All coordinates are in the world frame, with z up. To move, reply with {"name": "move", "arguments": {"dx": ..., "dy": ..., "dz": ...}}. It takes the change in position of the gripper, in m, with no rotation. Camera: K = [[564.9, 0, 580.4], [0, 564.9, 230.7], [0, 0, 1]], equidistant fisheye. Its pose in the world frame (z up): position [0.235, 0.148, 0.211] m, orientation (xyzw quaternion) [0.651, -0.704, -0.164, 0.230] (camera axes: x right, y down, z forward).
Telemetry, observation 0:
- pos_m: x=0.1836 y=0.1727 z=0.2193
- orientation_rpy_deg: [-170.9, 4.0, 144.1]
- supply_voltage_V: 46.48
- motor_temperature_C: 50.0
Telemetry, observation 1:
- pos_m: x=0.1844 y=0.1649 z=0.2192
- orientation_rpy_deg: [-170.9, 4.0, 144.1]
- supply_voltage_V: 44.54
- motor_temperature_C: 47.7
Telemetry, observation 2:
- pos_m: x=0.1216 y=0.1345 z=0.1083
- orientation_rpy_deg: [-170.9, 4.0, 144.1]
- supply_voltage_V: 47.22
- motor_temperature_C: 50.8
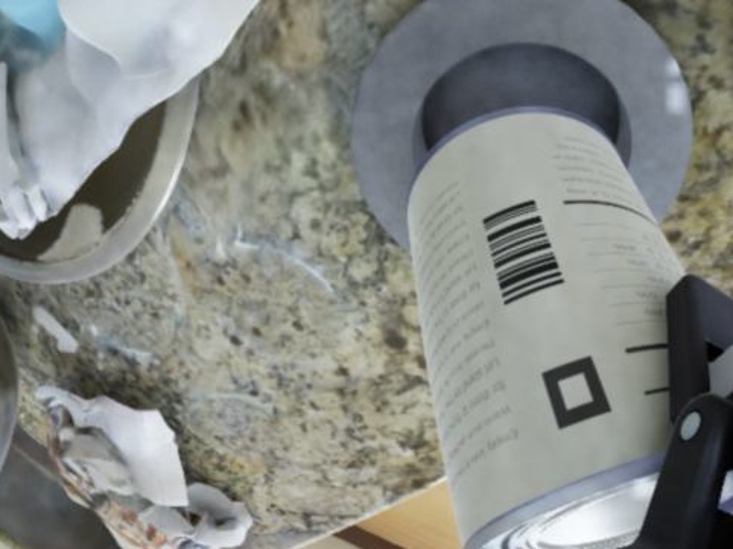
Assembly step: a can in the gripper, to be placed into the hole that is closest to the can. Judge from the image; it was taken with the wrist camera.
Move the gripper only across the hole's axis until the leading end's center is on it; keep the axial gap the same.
{"name": "move", "arguments": {"dx": 0.0094, "dy": -0.0029, "dz": 0.0000}}

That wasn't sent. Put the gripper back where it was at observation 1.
{"name": "move", "arguments": {"dx": 0.0628, "dy": 0.0304, "dz": 0.1109}}

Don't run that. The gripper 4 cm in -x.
{"name": "move", "arguments": {"dx": -0.0400, "dy": 0.0000, "dz": 0.0000}}
